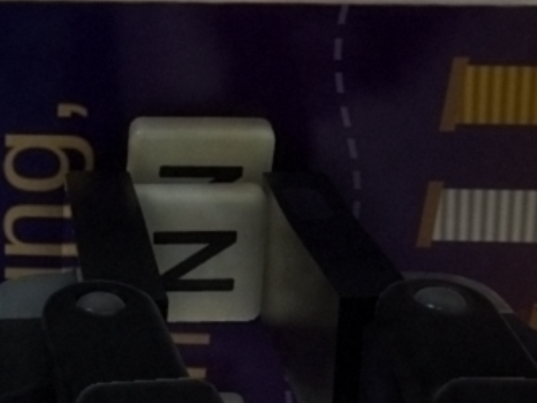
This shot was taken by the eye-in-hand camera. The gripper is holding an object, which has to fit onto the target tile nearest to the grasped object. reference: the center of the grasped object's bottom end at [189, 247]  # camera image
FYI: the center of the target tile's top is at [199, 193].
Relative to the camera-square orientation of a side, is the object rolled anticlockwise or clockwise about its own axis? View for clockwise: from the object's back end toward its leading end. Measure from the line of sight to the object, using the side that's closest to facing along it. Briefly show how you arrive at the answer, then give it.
Across its leading end, its midline runs from [119, 248] to [258, 246]
Square to the camera, that would run from [122, 269] to [256, 224]
So it's rolled about 20° clockwise
Final answer: clockwise
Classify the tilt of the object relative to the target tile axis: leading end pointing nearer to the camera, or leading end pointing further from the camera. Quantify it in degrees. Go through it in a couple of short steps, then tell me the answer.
If it were straight, the object would be seen about 35° from end-on
It's seen about 26° from end-on
Its back end leans 35 - 26 = 9° nearer to the camera, so its leading end points further from the camera
Final answer: 9° further
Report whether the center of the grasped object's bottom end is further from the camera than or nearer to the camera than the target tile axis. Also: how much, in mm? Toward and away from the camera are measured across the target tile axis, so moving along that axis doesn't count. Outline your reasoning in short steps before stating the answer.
Leading end at [189, 247], target tile at [199, 193]
Gap along the axis ≈ 2.2 mm
Pushed straight on, it lands at [187, 238]
Its miss has a component of 42.0 px further from the camera
Scale that way ≈ 6.06 px/mm
Offset = 42.0 / 6.06 = 6.9 mm
Final answer: 6.9 mm further
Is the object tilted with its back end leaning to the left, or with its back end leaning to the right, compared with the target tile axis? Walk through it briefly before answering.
Leading end at [189, 247]
10 mm back along its center line: [200, 279]
If it were straight, that would be at [196, 290]
The difference has a component of 6.0 px to the right
At about 7.75 px/mm, that's 6.0 / 7.75 = 0.8 mm
Its back end leans asin(0.8 / 10) = 5° that way, so its leading end points to the left
Final answer: right
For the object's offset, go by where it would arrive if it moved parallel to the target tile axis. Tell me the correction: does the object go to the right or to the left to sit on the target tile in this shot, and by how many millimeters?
To the right, 2.7 millimeters
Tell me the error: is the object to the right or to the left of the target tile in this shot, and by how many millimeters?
To the left, 2.7 millimeters
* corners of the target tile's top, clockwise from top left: [131, 130], [278, 132], [263, 252], [124, 250]
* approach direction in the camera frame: [0.04, -0.50, 0.87]
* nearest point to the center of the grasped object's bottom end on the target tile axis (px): [200, 202]
